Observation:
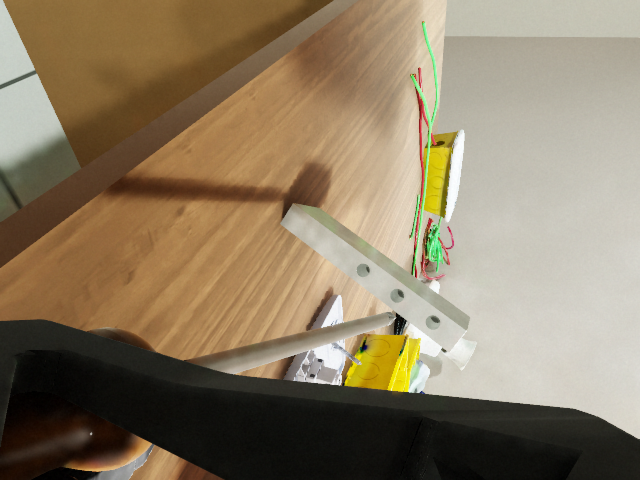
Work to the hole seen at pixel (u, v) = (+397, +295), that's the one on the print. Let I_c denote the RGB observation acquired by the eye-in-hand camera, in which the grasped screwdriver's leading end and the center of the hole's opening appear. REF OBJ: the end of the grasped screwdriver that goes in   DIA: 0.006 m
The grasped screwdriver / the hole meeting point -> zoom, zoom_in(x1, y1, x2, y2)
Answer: zoom_in(330, 260, 430, 360)
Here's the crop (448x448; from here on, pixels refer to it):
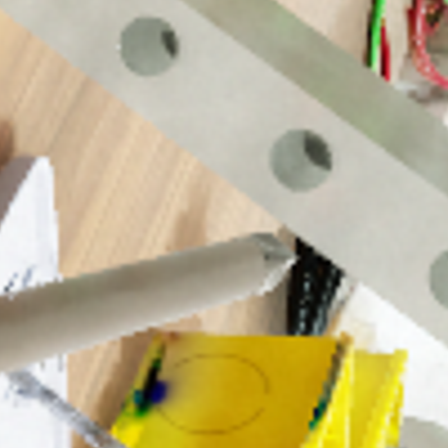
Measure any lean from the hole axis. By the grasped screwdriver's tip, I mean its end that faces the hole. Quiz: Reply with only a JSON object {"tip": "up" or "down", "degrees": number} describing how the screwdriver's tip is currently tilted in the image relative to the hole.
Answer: {"tip": "down", "degrees": 3.3}
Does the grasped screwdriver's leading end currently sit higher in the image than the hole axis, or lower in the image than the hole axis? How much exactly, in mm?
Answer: 8.8 mm lower
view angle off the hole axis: 12.6 degrees
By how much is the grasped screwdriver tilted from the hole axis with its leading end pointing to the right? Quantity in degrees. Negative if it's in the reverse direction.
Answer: 7.6
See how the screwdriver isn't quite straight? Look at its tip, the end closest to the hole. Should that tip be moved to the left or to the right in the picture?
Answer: Left
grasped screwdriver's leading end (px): (288, 254)
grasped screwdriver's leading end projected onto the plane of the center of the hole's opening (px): (305, 240)
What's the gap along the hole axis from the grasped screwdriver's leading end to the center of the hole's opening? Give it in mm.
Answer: Hard to tell from nearly end-on: roughly 0 to 15 mm. A look from the side would help.
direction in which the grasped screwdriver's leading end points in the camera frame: [0.47, 0.06, 0.88]
